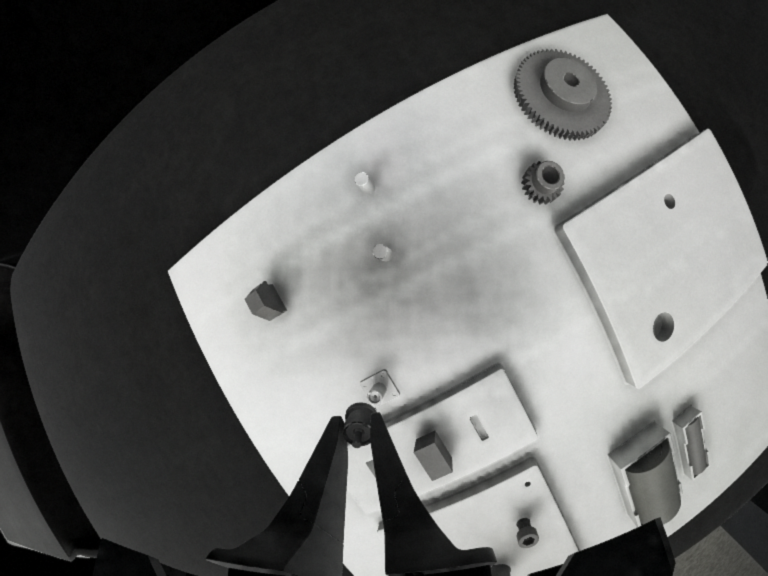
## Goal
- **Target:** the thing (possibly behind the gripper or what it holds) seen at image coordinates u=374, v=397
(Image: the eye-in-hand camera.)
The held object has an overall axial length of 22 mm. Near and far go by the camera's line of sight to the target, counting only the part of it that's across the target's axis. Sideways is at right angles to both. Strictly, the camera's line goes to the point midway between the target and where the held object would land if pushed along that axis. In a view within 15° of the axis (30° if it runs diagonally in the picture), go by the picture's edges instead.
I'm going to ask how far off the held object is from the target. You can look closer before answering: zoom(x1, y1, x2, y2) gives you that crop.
zoom(310, 360, 410, 460)
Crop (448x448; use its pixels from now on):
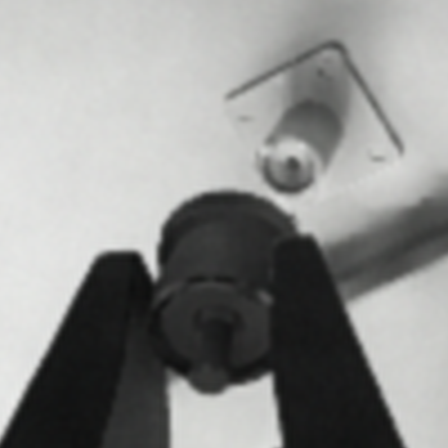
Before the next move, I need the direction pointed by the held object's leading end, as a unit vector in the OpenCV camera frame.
[0.04, -0.22, 0.97]
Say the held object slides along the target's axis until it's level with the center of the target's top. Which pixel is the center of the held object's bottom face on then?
(281, 167)
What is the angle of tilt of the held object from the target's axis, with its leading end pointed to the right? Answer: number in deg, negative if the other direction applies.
-12
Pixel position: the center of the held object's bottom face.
(232, 247)
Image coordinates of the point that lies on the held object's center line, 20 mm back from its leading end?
(210, 367)
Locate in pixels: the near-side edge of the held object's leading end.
(266, 195)
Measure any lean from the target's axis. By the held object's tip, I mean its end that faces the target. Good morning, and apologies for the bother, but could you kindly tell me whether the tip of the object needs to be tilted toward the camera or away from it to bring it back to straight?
Away
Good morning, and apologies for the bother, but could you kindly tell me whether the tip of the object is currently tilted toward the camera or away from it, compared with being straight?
Toward
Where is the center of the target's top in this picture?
(288, 169)
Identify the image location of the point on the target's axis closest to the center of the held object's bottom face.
(239, 250)
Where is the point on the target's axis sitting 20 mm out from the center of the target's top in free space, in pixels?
(251, 230)
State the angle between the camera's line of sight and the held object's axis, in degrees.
35°
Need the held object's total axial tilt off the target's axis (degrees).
14°
